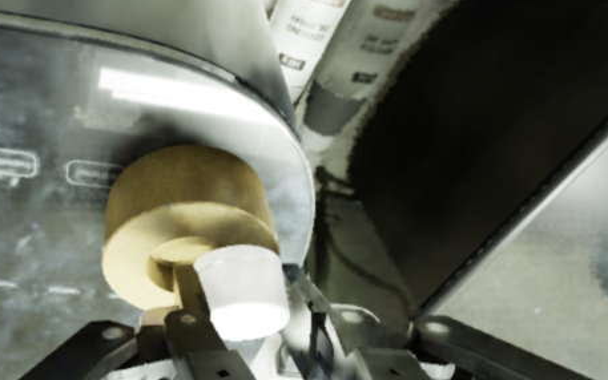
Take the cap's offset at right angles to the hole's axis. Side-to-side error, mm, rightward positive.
15.0 mm

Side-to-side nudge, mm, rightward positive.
-15.0 mm

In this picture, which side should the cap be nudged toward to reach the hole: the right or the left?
It should be nudged toward the left.

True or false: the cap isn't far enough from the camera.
True

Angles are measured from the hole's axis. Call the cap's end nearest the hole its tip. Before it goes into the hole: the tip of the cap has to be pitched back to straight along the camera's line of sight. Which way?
Away from the lens
